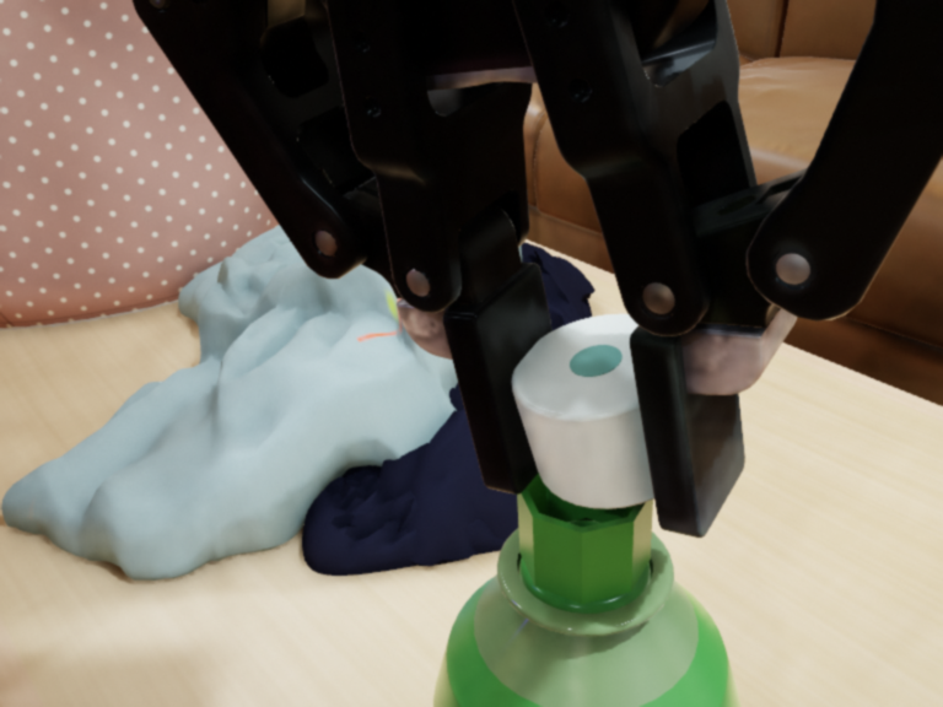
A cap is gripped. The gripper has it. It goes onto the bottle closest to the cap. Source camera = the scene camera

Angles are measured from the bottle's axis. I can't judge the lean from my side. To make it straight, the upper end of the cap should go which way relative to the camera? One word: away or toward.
away
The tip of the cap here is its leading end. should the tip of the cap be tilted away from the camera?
no
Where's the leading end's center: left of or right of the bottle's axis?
right
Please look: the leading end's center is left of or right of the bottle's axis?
right
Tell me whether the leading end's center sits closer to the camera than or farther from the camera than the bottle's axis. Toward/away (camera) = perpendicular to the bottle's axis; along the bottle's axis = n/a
farther
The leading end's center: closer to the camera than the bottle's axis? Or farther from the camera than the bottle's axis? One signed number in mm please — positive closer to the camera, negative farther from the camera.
-2.9
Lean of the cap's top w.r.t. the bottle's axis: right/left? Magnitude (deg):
12.0 deg left
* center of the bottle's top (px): (584,487)
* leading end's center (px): (619,452)
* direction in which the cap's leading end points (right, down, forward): [0.28, 0.81, 0.52]
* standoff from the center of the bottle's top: 5.9 mm
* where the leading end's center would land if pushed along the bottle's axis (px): (618,478)
